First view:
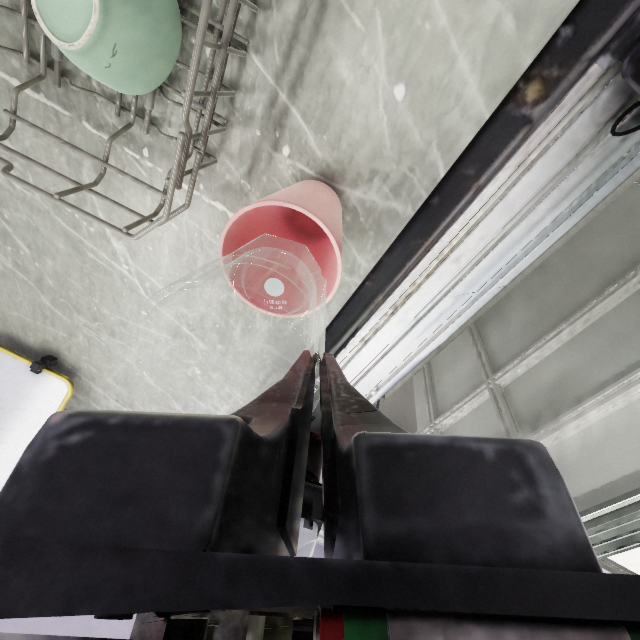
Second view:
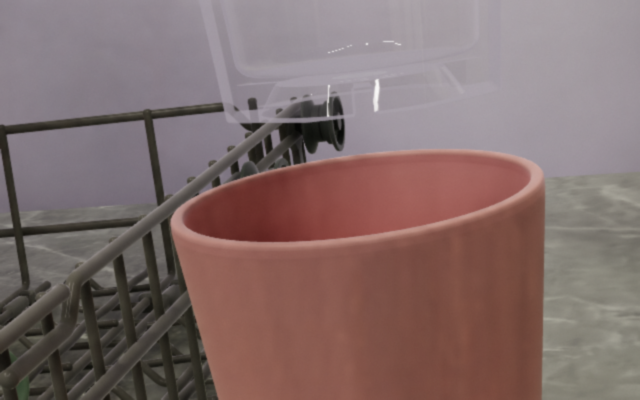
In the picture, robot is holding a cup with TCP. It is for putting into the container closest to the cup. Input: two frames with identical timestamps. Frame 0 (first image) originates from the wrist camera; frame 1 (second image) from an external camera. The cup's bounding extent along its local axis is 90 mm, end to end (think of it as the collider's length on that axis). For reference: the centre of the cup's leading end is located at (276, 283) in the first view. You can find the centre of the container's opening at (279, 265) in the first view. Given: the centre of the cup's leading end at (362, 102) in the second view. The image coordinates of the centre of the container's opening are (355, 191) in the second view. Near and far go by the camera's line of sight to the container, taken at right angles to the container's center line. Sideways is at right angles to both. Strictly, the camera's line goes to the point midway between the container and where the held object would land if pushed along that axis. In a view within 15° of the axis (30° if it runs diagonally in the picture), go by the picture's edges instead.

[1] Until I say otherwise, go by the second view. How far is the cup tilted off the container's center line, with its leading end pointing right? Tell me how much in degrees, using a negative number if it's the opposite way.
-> -1

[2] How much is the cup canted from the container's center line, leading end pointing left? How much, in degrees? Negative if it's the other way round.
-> 1

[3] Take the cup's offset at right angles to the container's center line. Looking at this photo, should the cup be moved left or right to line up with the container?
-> It should be moved left.

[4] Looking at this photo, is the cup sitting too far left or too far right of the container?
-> It's sitting too far right.

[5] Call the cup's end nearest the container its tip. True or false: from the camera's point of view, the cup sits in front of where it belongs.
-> True

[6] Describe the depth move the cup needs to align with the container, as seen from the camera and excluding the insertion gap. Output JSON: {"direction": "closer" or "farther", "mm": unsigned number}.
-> {"direction": "farther", "mm": 1.7}

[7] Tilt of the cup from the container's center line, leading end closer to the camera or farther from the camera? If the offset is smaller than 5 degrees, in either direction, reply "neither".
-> neither

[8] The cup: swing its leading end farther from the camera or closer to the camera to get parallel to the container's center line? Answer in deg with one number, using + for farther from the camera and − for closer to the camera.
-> 4
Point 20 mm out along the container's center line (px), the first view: (271, 278)
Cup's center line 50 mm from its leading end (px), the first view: (253, 322)
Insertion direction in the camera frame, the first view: [0.16, -0.55, 0.82]
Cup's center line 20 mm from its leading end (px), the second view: (352, 15)
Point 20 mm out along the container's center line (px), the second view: (344, 107)
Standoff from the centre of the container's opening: 21.1 mm
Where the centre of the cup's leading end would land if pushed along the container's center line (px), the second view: (374, 190)
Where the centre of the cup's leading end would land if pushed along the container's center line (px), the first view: (284, 269)

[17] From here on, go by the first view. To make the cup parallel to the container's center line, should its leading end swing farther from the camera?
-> No

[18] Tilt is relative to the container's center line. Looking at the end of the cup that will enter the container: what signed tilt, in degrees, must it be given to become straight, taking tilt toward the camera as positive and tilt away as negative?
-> 4°
